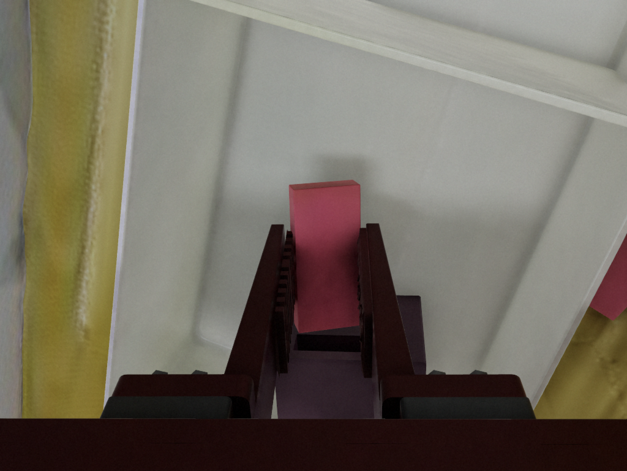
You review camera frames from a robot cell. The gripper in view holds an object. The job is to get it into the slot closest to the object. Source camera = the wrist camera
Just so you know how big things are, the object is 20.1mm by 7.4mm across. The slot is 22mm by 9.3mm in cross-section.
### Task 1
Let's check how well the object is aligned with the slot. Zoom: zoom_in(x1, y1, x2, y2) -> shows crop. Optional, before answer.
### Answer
zoom_in(190, 150, 470, 430)
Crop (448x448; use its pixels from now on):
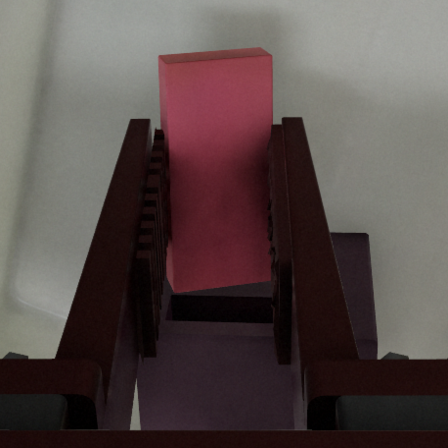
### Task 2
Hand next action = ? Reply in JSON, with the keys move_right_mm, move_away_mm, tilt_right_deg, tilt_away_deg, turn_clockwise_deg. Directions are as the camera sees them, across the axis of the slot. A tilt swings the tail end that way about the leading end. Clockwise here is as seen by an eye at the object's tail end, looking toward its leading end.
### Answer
{"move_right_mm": 0.0, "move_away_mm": 3.0, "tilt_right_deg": -1, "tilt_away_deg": -7, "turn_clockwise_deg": 20}
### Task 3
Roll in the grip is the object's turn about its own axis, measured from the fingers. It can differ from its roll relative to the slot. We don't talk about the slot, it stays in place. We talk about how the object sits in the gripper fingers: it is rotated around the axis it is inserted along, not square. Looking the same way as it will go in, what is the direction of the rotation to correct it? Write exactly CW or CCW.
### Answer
CW
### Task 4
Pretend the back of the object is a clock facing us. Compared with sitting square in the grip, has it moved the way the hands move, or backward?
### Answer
It has moved backward, 15.6°.
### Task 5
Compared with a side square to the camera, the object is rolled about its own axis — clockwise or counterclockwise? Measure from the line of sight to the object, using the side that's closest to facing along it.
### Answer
Counterclockwise
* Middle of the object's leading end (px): (220, 279)
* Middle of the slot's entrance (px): (221, 308)
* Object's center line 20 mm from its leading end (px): (217, 183)
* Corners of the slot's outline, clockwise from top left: (170, 294), (275, 297), (274, 323), (164, 320)
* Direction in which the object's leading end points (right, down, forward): [0.03, 0.95, 0.30]
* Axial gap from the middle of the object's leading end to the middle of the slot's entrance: 8.9 mm
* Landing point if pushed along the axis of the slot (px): (221, 317)
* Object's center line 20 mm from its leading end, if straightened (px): (216, 189)
